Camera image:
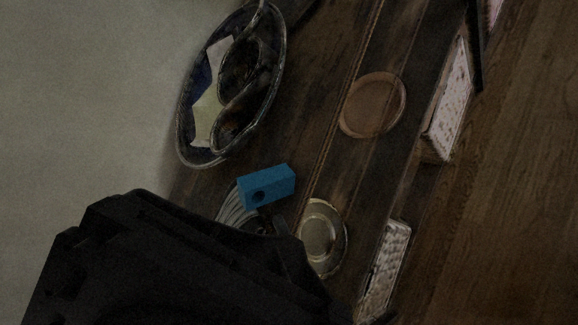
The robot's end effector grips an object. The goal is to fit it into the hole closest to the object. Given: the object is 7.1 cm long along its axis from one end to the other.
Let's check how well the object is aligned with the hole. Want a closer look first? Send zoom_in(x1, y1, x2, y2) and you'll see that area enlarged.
zoom_in(210, 140, 310, 240)
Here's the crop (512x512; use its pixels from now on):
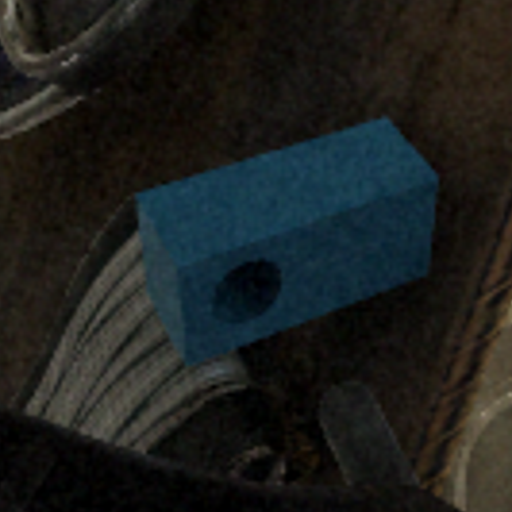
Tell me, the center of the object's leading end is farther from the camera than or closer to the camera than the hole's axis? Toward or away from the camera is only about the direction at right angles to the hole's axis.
farther
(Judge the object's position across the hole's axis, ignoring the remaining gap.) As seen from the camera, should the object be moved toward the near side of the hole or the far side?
near
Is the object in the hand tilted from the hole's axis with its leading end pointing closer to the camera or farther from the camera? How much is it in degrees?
farther, 8 deg
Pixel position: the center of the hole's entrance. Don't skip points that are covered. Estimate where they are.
(247, 292)
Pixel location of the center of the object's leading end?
(342, 400)
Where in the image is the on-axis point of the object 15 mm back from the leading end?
(372, 462)
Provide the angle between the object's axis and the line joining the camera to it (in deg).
50 deg
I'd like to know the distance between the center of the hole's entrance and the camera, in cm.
21.6 cm
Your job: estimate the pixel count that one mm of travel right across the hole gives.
5.4
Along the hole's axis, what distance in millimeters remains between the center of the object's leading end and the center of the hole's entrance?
28.2 mm
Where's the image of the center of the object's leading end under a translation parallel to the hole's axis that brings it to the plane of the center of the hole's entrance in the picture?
(274, 295)
